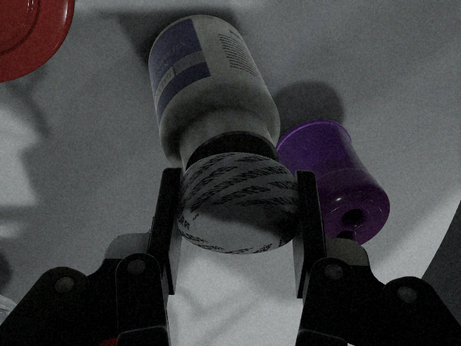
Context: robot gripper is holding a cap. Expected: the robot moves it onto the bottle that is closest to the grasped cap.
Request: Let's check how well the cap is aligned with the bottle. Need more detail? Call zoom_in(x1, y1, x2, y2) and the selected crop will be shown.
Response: zoom_in(100, 60, 310, 270)
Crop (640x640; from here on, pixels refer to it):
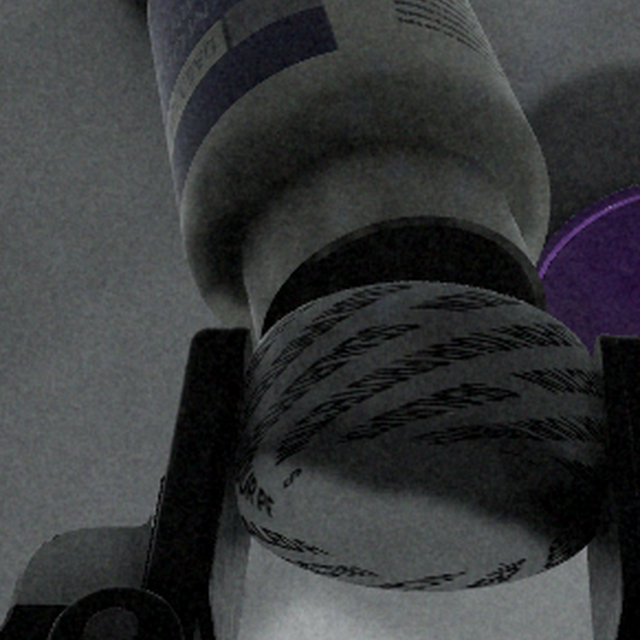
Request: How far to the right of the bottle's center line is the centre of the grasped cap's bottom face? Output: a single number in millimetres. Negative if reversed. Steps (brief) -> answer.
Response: Leading end at (422, 383), bottle at (405, 335)
Gap along the axis ≈ 8.3 mm
Pushed straight on, it lands at (407, 336)
Its miss has a component of 1.8 px to the right
Scale that way ≈ 8.72 px/mm
Offset = 1.8 / 8.72 = 0.2 mm
=> 0.2
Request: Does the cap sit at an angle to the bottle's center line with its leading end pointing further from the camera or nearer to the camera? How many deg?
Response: Nearer, 12°
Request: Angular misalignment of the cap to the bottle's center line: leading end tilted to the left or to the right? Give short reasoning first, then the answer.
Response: Leading end at (422, 383)
10 mm back along its center line: (420, 461)
If it were straight, that would be at (442, 445)
The difference has a component of 26.5 px to the left
At about 9.4 px/mm, that's 26.5 / 9.4 = 2.8 mm
Its back end leans asin(2.8 / 10) = 16° that way, so its leading end points to the right
=> Right
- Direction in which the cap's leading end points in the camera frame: [0.04, -0.82, 0.57]
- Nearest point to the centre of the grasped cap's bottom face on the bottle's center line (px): (420, 382)
